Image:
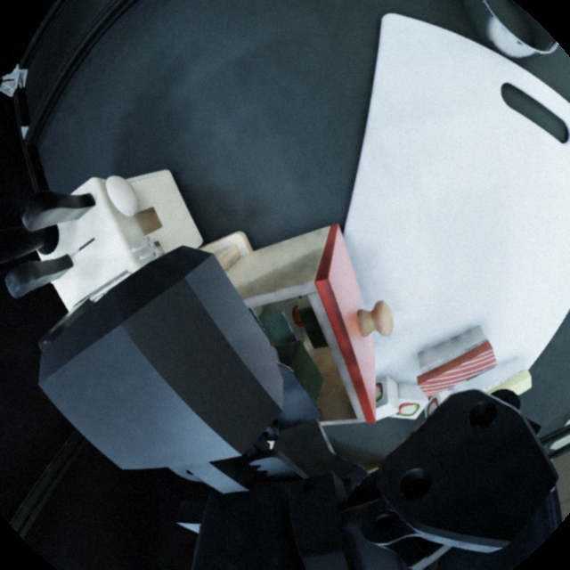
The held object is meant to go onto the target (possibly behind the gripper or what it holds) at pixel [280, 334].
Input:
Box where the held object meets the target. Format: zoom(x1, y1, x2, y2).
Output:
zoom(230, 280, 370, 420)
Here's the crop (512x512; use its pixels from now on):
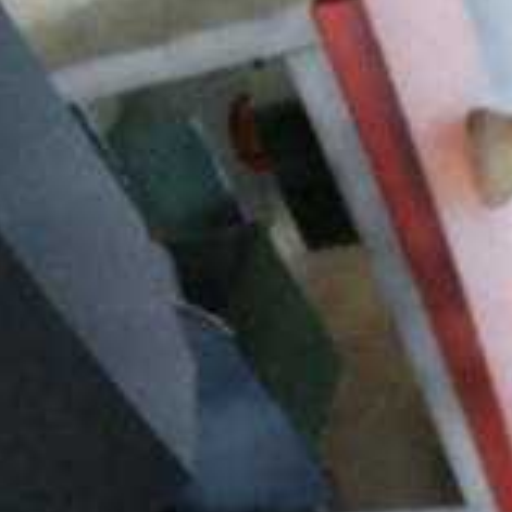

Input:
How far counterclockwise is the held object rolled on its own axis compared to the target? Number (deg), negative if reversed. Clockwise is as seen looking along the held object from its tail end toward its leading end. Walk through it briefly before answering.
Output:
Across its leading end, its midline runs from (142,317) to (309,294)
Matched to the target, that would run from (138,311) to (312,300)
So it's rolled about 5° counterclockwise
So: 5

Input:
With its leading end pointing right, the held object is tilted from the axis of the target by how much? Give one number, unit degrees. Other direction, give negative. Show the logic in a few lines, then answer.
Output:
Leading end at (221,307)
10 mm back along its center line: (202,346)
If it were straight, that would be at (207,347)
The difference has a component of 4.7 px left
At about 5.72 px/mm, that's 4.7 / 5.72 = 0.8 mm
Its tail end leans asin(0.8 / 10) = 5° that way, so its leading end points right
So: 5
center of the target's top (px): (184,199)
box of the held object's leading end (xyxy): [93, 216, 350, 377]
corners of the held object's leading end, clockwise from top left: (93,248), (263,216), (350,361), (186,377)
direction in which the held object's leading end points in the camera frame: [0.33, -0.48, 0.81]
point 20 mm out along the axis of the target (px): (157,265)
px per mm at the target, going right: 4.9
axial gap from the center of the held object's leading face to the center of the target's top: 25.9 mm
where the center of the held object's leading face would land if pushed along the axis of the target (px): (250,217)
